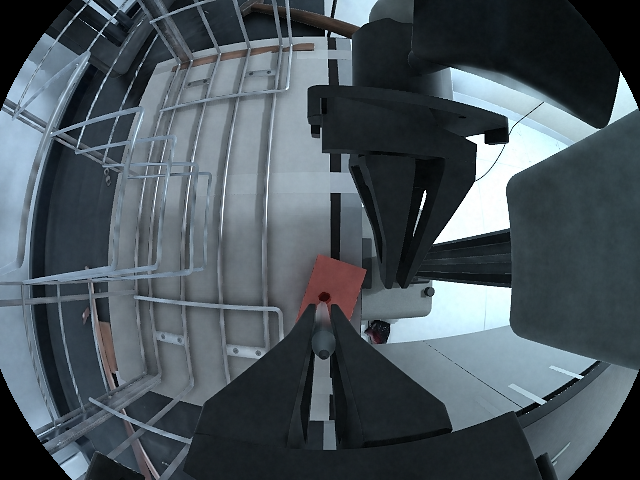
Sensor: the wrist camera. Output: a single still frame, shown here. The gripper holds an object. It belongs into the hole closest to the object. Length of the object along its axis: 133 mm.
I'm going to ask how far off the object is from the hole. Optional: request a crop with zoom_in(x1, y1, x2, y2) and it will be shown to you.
zoom_in(290, 250, 390, 350)
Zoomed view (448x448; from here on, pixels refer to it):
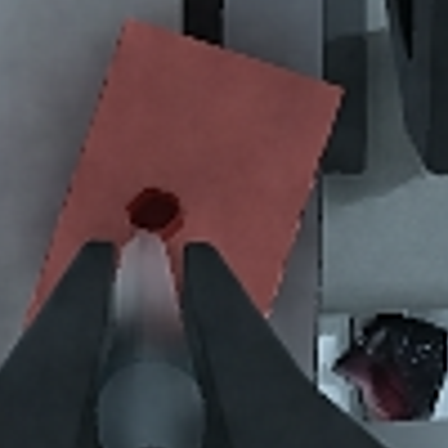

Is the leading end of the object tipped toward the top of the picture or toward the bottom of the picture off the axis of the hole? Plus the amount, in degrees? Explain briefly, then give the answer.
Leading end at (144, 256)
50 mm back along its center line: (146, 295)
If it were straight, that would be at (151, 320)
The difference has a component of 25.0 px toward the top of the picture
At about 6.94 px/mm, that's 25.0 / 6.94 = 3.6 mm
Its tail end leans asin(3.6 / 50) = 4° that way, so its leading end points toward the bottom of the picture
Final answer: 4 degrees down

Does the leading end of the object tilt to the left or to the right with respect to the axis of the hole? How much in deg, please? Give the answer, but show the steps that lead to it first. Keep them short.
Leading end at (144, 256)
50 mm back along its center line: (146, 295)
If it were straight, that would be at (151, 320)
The difference has a component of 5.3 px to the left
At about 7.26 px/mm, that's 5.3 / 7.26 = 0.7 mm
Its tail end leans asin(0.7 / 50) = 1° that way, so its leading end points to the right
Final answer: 1 degree right

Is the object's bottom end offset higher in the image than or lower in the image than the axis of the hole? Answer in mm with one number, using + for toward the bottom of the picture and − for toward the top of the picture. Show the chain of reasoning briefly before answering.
Leading end at (144, 256), hole at (154, 216)
Gap along the axis ≈ 9.3 mm
Pushed straight in, it lands at (143, 248)
Its miss has a component of 31.7 px toward the bottom of the picture
Scale that way ≈ 5.07 px/mm
Offset = 31.7 / 5.07 = 6.3 mm
Final answer: +6.3

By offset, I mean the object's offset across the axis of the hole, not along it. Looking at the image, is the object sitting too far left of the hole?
Yes

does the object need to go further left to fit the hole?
no

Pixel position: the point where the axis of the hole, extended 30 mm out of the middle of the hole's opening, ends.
(159, 242)

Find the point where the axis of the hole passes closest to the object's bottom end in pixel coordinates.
(155, 223)
